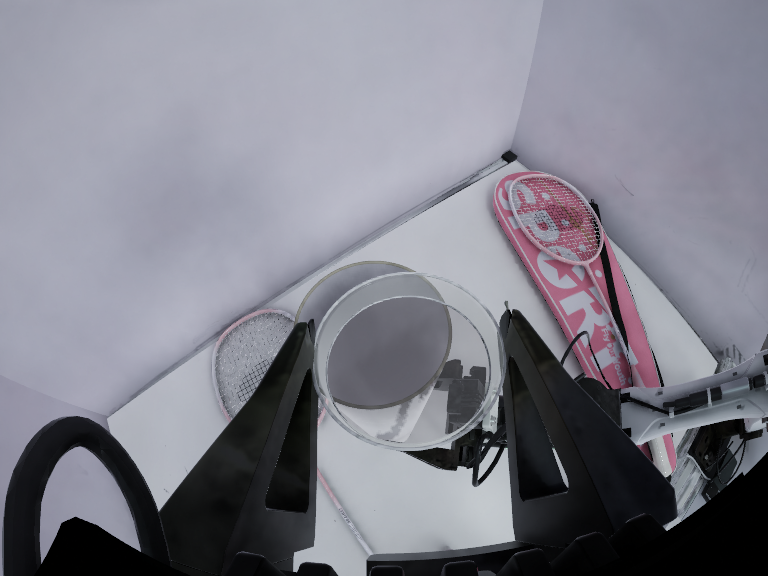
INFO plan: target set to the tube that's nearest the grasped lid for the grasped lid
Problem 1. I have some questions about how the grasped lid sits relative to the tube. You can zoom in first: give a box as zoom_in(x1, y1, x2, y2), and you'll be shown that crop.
zoom_in(170, 156, 590, 576)
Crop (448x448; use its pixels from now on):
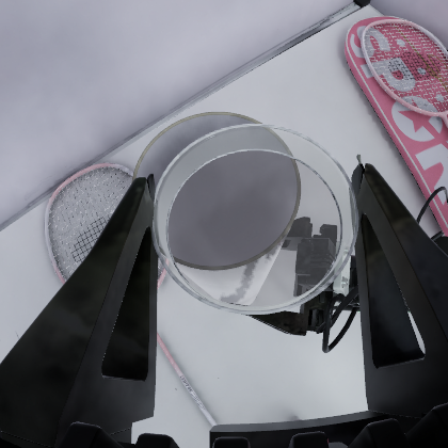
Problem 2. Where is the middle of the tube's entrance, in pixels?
(214, 183)
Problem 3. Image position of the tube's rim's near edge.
(220, 266)
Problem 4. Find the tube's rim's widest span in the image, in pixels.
163 px
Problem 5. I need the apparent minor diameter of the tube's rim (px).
151 px
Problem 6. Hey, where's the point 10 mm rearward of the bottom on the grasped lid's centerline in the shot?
(254, 211)
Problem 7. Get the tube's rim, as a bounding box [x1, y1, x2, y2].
[134, 114, 297, 265]
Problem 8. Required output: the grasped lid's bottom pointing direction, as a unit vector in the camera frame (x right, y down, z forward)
[0.06, 0.58, 0.81]
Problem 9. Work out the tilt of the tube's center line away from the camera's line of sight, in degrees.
22.8°
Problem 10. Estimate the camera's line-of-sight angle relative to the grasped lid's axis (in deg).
22.1°
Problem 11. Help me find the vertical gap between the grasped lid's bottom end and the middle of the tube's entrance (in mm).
4.7 mm
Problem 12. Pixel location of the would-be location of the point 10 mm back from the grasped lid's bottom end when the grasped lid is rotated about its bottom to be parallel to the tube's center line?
(255, 214)
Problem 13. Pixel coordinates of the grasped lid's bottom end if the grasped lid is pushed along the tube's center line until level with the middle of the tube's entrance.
(254, 227)
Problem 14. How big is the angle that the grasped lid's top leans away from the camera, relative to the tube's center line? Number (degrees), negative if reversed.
6.4
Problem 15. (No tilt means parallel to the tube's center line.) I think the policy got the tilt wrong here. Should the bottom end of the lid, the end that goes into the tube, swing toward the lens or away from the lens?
away
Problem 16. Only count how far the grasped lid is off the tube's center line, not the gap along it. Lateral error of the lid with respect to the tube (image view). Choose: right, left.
Right
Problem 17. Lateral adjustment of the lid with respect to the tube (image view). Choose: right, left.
Left
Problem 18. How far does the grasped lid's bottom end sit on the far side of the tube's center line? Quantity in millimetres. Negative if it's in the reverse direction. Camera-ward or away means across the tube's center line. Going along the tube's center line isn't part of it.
-18.2
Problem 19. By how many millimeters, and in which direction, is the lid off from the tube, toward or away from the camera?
18.2 mm toward the camera
